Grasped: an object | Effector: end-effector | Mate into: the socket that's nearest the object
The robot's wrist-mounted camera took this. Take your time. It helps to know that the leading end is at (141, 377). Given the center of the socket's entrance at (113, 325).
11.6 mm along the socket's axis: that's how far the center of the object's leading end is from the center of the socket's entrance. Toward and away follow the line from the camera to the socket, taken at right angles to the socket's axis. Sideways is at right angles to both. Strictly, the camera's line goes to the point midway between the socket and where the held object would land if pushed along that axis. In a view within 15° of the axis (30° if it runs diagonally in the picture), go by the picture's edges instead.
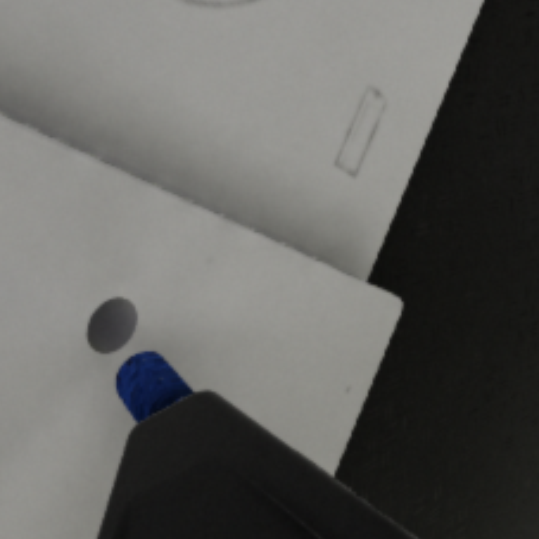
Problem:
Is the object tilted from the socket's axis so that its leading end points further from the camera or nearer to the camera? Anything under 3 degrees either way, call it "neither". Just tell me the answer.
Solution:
Further
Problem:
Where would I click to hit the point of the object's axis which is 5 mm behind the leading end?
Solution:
(153, 391)
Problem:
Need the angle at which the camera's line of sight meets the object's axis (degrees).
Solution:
30 degrees
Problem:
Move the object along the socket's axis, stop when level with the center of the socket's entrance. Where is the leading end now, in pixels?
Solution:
(99, 345)
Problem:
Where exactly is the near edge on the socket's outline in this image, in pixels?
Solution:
(95, 312)
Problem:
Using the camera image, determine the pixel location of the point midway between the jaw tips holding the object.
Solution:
(214, 436)
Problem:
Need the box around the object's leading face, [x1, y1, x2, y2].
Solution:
[114, 349, 168, 404]
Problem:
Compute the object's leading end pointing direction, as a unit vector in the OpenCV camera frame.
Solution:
[-0.40, -0.14, 0.91]
